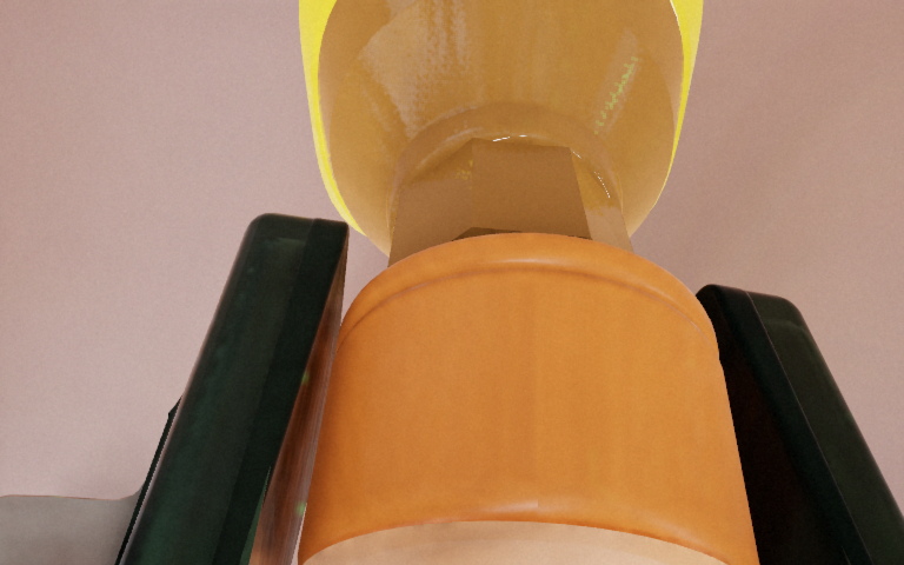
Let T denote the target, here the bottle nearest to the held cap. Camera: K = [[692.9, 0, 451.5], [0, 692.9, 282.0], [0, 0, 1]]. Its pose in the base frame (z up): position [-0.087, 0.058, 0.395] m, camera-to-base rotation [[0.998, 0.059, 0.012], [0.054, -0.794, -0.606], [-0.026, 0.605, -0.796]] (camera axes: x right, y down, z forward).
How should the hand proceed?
Tilt the held cap's back end 3.7 degrees right and 12.0 degrees closer to the camera, pivoting on its leading end. Shift the held cap 2.5 mm farther from the camera. Then guide it straight on.
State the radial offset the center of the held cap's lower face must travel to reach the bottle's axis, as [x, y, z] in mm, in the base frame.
[-0.4, -2.6, 0.0]
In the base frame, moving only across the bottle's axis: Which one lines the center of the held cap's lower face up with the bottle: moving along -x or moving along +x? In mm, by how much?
-x, 0.4 mm
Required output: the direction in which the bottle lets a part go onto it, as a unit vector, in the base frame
[0.00, 0.00, -1.00]
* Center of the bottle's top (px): [511, 339]
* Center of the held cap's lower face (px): [522, 352]
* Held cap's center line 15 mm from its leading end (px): [521, 524]
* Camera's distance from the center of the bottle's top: 6.5 cm
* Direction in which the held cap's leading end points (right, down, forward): [0.07, -0.76, 0.65]
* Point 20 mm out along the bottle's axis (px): [523, 530]
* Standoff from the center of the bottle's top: 4.5 mm
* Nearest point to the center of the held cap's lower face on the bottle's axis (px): [513, 374]
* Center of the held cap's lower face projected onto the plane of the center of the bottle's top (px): [519, 318]
